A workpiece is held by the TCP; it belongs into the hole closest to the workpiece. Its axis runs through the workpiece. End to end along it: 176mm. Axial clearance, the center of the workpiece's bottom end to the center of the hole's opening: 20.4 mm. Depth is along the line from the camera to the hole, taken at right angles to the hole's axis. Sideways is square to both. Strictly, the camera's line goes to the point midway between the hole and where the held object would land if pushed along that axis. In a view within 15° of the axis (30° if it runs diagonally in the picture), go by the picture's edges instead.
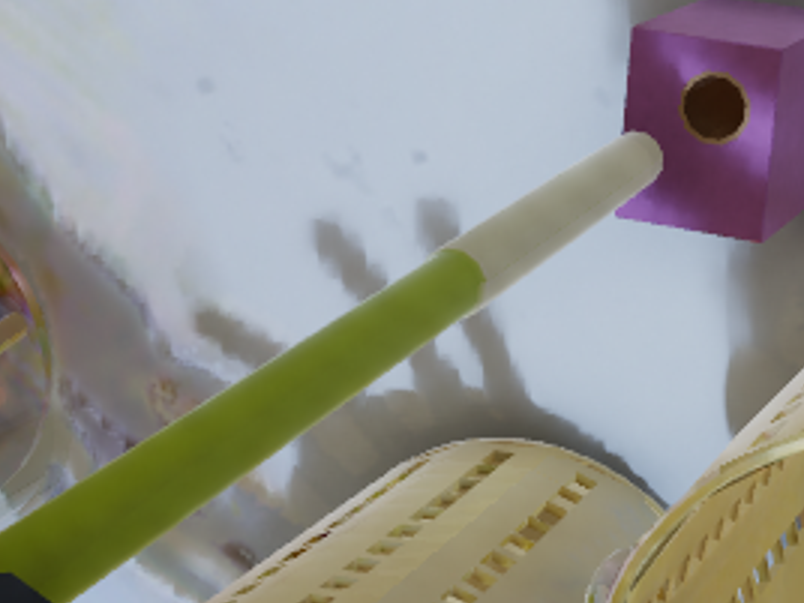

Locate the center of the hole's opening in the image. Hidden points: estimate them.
(714,107)

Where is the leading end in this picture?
(640,156)

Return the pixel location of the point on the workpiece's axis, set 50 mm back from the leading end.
(497,253)

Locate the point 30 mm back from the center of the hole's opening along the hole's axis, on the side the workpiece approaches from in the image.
(642,147)

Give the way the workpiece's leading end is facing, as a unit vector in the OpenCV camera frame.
[0.36, -0.26, 0.90]

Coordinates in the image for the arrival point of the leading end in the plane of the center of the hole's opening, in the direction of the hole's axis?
(689,128)

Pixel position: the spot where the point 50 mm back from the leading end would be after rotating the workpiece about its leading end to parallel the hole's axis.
(486,242)

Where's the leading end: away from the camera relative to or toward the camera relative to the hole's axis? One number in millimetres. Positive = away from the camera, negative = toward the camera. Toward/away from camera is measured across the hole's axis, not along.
+4.8

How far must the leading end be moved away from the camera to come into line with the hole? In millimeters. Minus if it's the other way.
-4.8

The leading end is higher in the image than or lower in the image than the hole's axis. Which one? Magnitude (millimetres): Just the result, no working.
Lower, 0.8 mm

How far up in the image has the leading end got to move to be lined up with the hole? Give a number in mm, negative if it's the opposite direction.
+0.8

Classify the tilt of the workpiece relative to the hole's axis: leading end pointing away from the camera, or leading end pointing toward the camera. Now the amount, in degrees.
Away, 0.7°

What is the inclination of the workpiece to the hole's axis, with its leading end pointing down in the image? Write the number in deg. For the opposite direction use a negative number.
-1.9

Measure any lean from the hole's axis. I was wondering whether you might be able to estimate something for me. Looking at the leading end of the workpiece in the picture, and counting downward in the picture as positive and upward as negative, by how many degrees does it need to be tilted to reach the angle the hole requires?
+1.9°
